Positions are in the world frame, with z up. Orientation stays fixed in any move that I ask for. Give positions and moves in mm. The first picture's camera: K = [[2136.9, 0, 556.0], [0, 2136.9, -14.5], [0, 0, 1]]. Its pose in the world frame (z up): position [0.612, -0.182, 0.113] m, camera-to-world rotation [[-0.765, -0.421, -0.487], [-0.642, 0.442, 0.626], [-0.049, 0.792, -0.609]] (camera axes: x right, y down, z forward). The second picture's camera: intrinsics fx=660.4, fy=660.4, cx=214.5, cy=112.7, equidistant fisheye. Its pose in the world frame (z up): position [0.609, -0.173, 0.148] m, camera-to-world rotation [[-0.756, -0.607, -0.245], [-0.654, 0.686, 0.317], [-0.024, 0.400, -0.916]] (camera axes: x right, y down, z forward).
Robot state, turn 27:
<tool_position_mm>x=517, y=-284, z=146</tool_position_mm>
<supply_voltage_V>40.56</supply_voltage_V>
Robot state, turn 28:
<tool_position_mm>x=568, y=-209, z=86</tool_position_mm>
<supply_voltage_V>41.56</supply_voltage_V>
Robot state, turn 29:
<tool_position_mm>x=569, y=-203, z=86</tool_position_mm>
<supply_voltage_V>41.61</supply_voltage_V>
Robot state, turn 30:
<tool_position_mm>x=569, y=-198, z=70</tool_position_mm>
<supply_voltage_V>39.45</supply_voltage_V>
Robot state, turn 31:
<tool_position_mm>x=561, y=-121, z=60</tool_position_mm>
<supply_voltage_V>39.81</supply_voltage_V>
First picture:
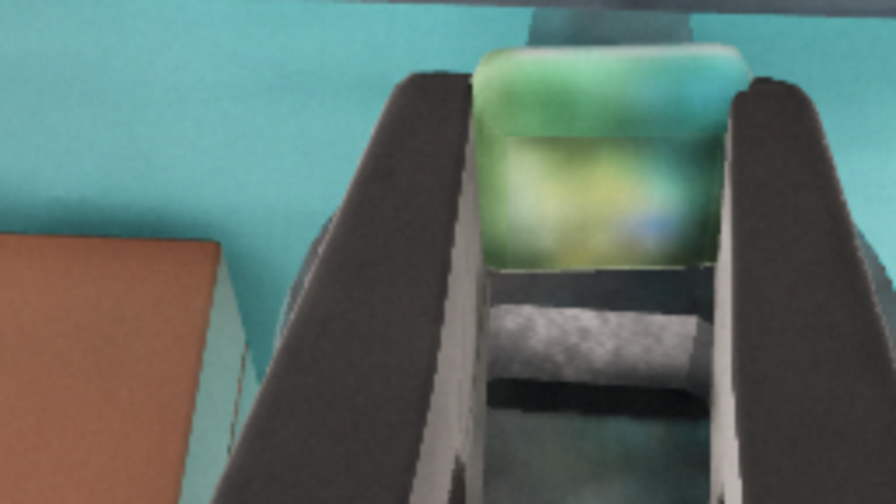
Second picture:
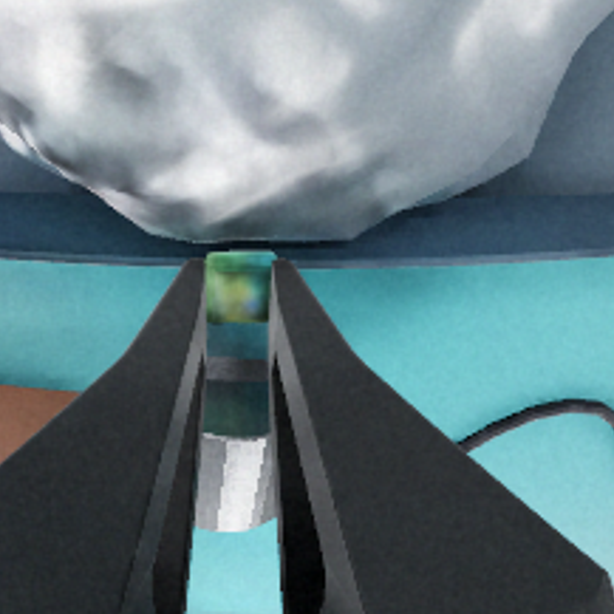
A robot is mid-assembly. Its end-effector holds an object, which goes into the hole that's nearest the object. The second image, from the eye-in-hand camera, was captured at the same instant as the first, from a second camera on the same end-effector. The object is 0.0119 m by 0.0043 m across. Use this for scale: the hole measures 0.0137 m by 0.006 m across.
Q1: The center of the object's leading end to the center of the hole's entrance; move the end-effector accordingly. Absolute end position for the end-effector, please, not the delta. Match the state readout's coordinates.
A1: x=552, y=-111, z=59
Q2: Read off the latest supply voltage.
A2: 39.81 V
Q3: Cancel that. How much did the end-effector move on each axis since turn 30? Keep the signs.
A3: x=-8, y=77, z=-10
